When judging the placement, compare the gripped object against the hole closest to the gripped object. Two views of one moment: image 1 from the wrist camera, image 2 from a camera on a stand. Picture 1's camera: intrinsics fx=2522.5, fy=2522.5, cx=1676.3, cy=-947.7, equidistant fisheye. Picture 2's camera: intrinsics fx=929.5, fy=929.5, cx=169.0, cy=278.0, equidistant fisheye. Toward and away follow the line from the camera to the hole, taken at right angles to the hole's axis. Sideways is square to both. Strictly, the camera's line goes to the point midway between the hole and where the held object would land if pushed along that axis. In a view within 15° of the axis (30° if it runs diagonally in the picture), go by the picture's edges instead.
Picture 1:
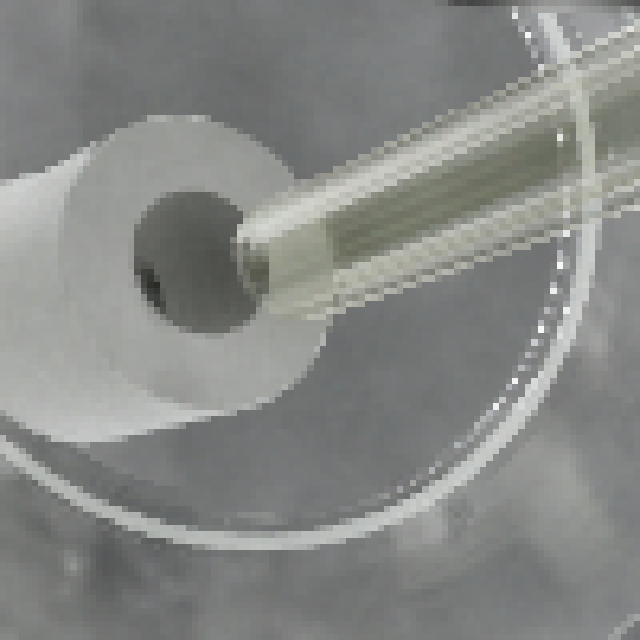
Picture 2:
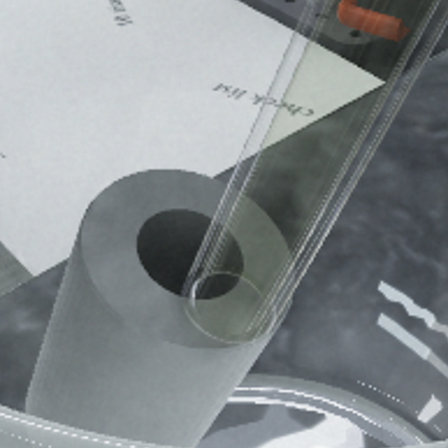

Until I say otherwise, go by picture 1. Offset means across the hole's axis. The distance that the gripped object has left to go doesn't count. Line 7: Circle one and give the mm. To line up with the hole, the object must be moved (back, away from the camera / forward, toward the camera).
Forward, toward the camera, 7 mm
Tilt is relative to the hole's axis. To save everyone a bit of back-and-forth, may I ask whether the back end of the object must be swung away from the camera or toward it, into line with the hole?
Away
